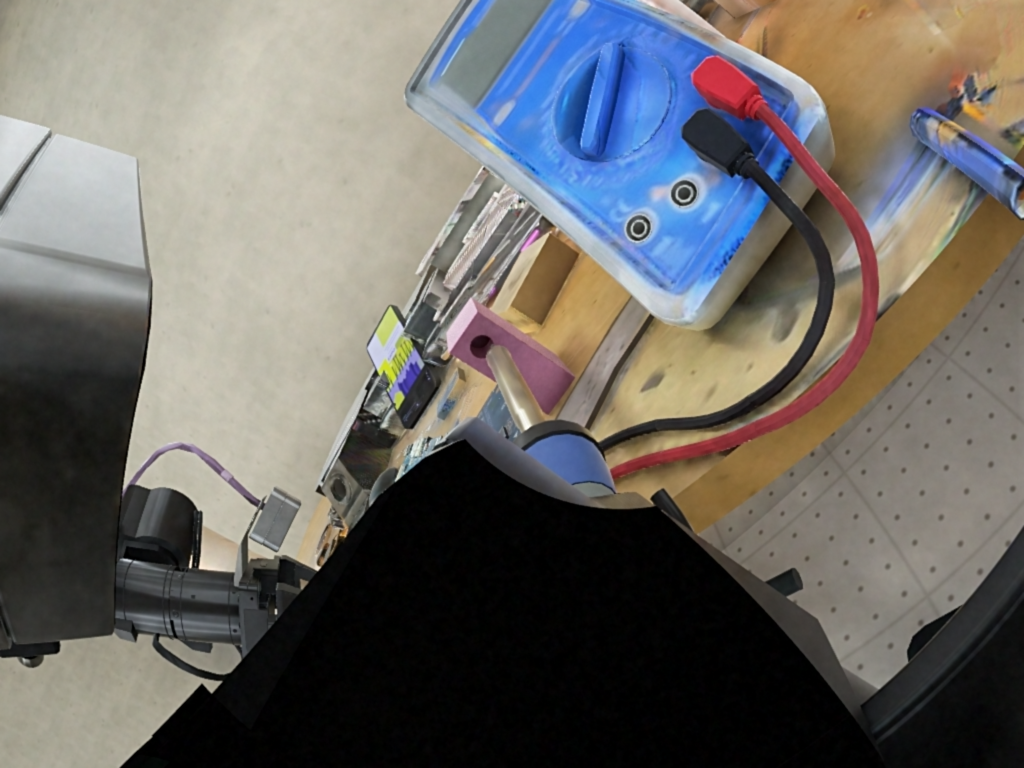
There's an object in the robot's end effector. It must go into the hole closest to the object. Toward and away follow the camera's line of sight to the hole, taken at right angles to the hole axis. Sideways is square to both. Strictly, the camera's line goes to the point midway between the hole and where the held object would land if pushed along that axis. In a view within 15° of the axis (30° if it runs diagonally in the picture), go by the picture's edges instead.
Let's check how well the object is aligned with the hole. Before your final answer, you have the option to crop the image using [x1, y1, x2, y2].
[430, 290, 530, 390]
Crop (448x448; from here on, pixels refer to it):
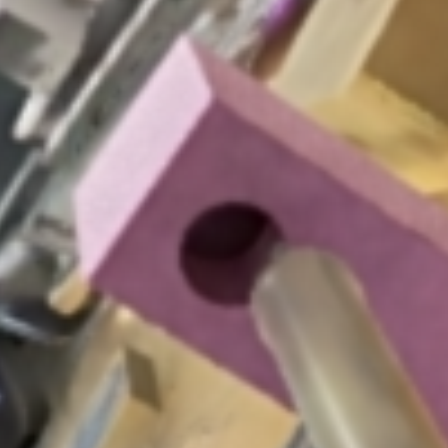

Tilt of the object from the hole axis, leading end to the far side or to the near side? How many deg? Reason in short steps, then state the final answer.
Leading end at [277, 244]
50 mm back along its center line: [374, 438]
If it were straight, that would be at [350, 407]
The difference has a component of 38.1 px to the far side
At about 11.75 px/mm, that's 38.1 / 11.75 = 3.2 mm
Its rear end leans asin(3.2 / 50) = 4° that way, so its leading end points to the near side
=> Near side, 4°

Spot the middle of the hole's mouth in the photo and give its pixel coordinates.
[233, 254]

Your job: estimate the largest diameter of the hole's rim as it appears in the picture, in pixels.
109 px

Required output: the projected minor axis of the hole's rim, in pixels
104 px

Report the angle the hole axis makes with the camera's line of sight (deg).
16°

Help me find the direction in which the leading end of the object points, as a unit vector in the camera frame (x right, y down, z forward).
[-0.19, -0.38, 0.90]

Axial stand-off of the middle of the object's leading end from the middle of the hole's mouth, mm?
2.5 mm

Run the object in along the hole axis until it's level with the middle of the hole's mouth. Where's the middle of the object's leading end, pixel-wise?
[274, 237]

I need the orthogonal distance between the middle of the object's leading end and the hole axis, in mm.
4.5 mm
